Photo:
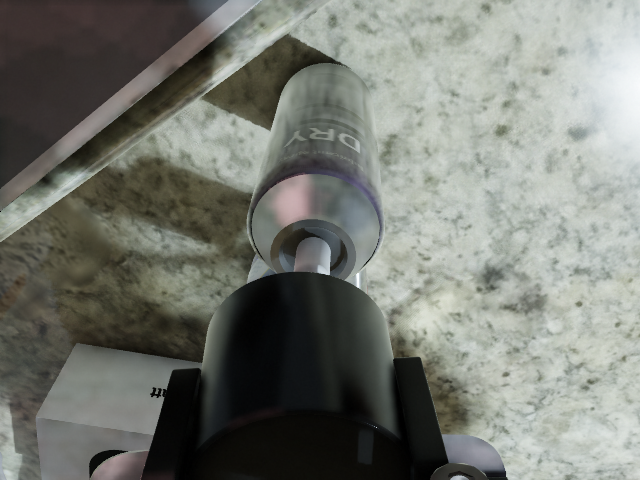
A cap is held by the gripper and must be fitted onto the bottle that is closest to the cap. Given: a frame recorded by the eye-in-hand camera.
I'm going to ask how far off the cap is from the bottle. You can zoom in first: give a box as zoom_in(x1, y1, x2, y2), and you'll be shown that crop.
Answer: zoom_in(180, 190, 440, 450)
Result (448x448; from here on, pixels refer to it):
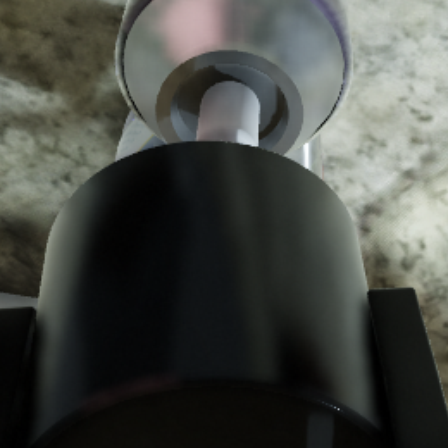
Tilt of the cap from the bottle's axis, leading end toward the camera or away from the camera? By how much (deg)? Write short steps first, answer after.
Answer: Leading end at (203, 264)
30 mm back along its center line: (206, 412)
If it were straight, that would be at (188, 408)
The difference has a component of 2.7 px away from the camera
At about 4.79 px/mm, that's 2.7 / 4.79 = 0.6 mm
Its back end leans asin(0.6 / 30) = 1° that way, so its leading end points toward the camera
Final answer: Toward, 1°
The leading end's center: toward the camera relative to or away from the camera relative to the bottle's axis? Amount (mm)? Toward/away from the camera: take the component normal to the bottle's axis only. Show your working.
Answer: Leading end at (203, 264), bottle at (225, 155)
Gap along the axis ≈ 31.5 mm
Pushed straight on, it lands at (215, 152)
Its miss has a component of 1.5 px toward the camera
Scale that way ≈ 4.24 px/mm
Offset = 1.5 / 4.24 = 0.4 mm
Final answer: Toward, 0.4 mm
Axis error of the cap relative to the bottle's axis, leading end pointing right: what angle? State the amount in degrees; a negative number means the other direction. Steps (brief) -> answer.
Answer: Leading end at (203, 264)
30 mm back along its center line: (206, 412)
If it were straight, that would be at (188, 408)
The difference has a component of 18.1 px right
At about 7.07 px/mm, that's 18.1 / 7.07 = 2.6 mm
Its back end leans asin(2.6 / 30) = 5° that way, so its leading end points left
Final answer: -5
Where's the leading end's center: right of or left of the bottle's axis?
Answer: Left
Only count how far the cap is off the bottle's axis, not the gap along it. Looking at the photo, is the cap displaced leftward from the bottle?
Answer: Yes
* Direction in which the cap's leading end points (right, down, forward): [-0.04, -0.56, 0.83]
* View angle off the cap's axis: 43°
